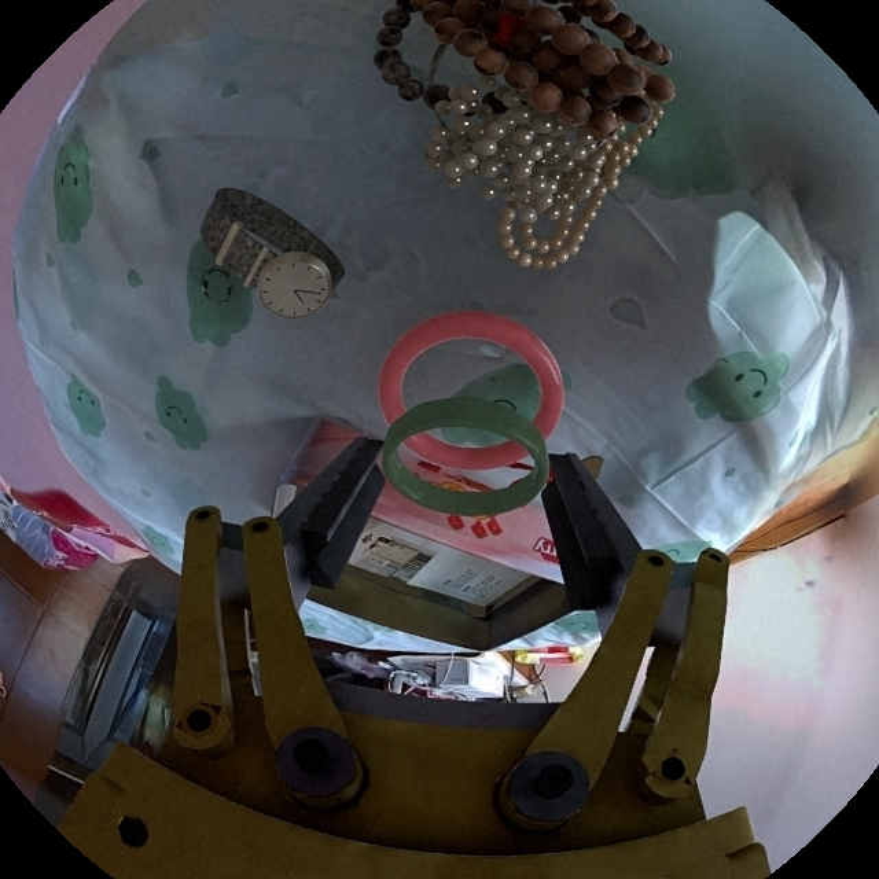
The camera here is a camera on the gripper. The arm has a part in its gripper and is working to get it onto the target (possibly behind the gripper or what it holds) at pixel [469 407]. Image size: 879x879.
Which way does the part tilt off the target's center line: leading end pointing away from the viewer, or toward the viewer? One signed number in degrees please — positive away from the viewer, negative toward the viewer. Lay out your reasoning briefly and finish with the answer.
If it were straight, the part would be seen about 43° from end-on
It's seen about 53° from end-on
Its rear end leans 53 - 43 = 10° away from the viewer, so its leading end points toward the viewer
So: -10
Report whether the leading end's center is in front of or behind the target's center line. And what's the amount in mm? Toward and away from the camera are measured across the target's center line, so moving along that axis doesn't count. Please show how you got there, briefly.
Leading end at (466, 453), target at (469, 407)
Gap along the axis ≈ 18.4 mm
Pushed straight on, it lands at (468, 426)
Its miss has a component of 18.5 px away from the viewer
Scale that way ≈ 1.75 px/mm
Offset = 18.5 / 1.75 = 10.6 mm
So: Behind, 10.6 mm
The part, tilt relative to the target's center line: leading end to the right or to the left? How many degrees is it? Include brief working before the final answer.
Leading end at (466, 453)
10 mm back along its center line: (464, 472)
If it were straight, that would be at (464, 469)
The difference has a component of 0.3 px to the left
At about 2.45 px/mm, that's 0.3 / 2.45 = 0.1 mm
Its rear end leans asin(0.1 / 10) = 1° that way, so its leading end points to the right
So: Right, 1°
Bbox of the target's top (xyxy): [379, 322, 561, 471]
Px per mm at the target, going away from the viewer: 1.8
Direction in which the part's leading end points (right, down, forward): [0.13, -0.77, 0.63]
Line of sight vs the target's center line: 36°
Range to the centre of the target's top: 16.8 cm
